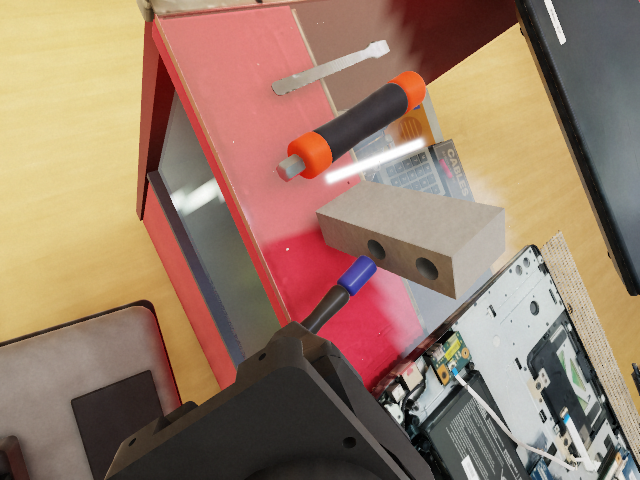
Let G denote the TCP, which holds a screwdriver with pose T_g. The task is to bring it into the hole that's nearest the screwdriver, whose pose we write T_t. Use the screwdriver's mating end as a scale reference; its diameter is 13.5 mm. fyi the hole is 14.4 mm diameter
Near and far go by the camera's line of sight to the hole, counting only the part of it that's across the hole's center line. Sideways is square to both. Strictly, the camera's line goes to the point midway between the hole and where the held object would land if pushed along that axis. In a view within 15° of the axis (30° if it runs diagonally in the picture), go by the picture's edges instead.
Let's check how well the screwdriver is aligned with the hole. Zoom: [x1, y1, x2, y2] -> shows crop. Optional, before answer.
[310, 220, 410, 320]
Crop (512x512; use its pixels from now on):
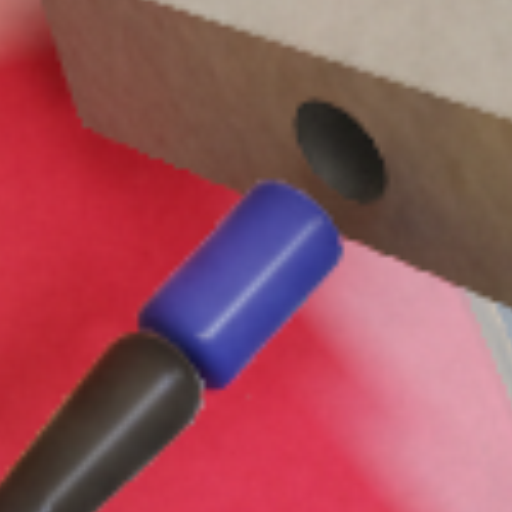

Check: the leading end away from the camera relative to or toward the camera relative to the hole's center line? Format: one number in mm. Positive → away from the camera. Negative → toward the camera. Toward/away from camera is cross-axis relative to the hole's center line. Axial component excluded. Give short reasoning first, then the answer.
Leading end at (303, 216), hole at (339, 151)
Gap along the axis ≈ 7.4 mm
Pushed straight in, it lands at (345, 182)
Its miss has a component of 15.3 px away from the camera
Scale that way ≈ 4.47 px/mm
Offset = 15.3 / 4.47 = 3.4 mm
Answer: 3.4

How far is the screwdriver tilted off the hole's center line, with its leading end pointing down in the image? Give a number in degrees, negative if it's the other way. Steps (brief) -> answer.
Leading end at (303, 216)
30 mm back along its center line: (139, 397)
If it were straight, that would be at (119, 363)
The difference has a component of 39.7 px down in the image
At about 9.09 px/mm, that's 39.7 / 9.09 = 4.4 mm
Its tail end leans asin(4.4 / 30) = 8° that way, so its leading end points up in the image
Answer: -8

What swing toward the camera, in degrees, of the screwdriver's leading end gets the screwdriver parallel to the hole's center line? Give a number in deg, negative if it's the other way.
-5

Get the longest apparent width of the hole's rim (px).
123 px

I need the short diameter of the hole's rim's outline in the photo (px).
65 px

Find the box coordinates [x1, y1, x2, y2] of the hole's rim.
[294, 99, 387, 203]

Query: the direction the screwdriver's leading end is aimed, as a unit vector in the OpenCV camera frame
[0.66, -0.65, 0.38]

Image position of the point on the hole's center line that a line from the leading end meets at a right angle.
(297, 185)
